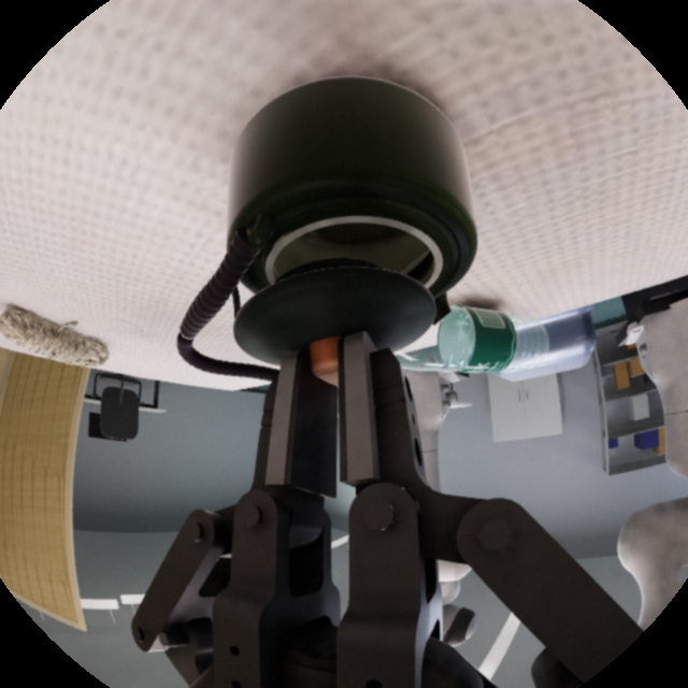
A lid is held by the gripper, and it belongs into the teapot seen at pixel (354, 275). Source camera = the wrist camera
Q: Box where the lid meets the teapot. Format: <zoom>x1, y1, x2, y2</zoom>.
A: <zoom>120, 50, 540, 470</zoom>
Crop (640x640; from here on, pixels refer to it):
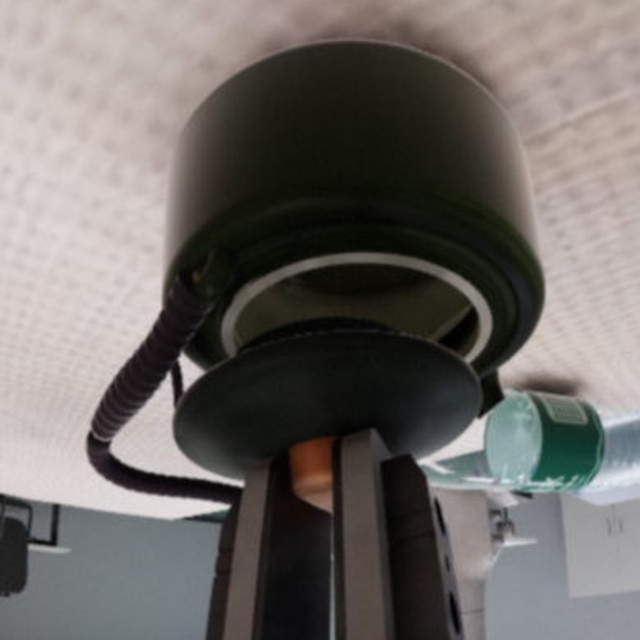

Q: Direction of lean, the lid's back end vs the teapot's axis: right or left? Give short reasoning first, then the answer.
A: Leading end at (322, 379)
10 mm back along its center line: (328, 421)
If it were straight, that would be at (323, 423)
The difference has a component of 5.1 px right
At about 4.96 px/mm, that's 5.1 / 4.96 = 1.0 mm
Its back end leans asin(1.0 / 10) = 6° that way, so its leading end points left
Answer: right

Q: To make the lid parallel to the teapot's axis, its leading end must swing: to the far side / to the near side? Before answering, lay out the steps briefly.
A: If it were straight, the lid would be seen about 64° from end-on
It's seen about 59° from end-on
Its back end leans 64 - 59 = 5° to the near side, so its leading end points to the far side
Answer: near side

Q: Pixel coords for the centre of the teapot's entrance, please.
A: (357, 344)

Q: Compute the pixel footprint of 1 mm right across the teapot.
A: 4.6

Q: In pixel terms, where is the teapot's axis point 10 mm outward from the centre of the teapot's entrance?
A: (359, 385)

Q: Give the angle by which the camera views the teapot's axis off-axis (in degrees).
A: 60°

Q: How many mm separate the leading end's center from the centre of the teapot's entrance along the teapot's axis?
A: 8.4 mm

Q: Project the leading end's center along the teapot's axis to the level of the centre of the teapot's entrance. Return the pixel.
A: (322, 344)

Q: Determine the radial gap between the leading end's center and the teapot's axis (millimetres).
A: 7.7 mm
